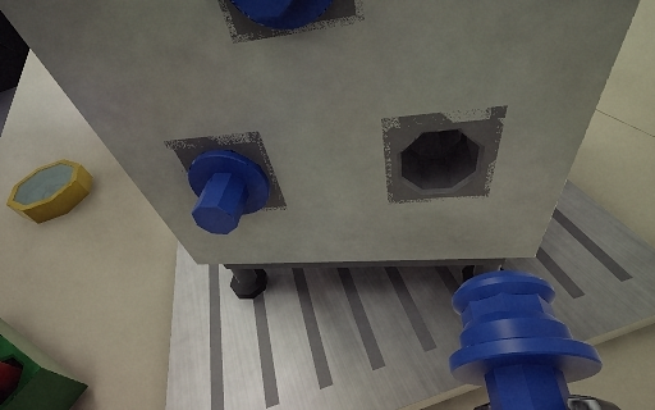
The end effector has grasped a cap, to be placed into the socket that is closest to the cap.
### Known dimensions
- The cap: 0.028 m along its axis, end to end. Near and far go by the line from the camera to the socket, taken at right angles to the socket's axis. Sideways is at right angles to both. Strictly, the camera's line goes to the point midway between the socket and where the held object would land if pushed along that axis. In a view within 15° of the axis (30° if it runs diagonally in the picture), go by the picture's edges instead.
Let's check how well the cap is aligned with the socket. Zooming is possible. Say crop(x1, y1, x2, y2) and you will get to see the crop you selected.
crop(250, 10, 650, 410)
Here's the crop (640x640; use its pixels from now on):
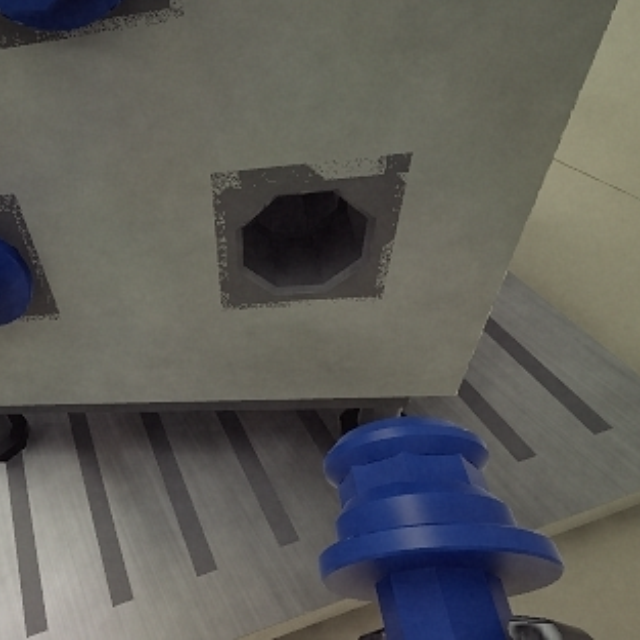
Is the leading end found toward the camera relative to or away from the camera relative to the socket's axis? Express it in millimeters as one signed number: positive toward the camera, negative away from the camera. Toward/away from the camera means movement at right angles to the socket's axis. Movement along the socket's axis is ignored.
-7.4
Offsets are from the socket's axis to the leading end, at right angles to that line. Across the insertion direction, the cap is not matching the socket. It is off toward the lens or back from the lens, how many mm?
Back from the lens, 7.4 mm.
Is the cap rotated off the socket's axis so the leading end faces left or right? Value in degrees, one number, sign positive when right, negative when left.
-0.5
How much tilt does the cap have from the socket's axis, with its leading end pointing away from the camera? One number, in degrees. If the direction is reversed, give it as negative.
-5.9
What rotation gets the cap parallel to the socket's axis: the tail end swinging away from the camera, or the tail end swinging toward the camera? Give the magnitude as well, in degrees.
toward, 5.9°
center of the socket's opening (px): (302, 246)
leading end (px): (396, 444)
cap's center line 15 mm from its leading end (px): (433, 576)
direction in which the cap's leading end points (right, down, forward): [0.05, -0.78, 0.63]
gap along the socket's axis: 32.2 mm
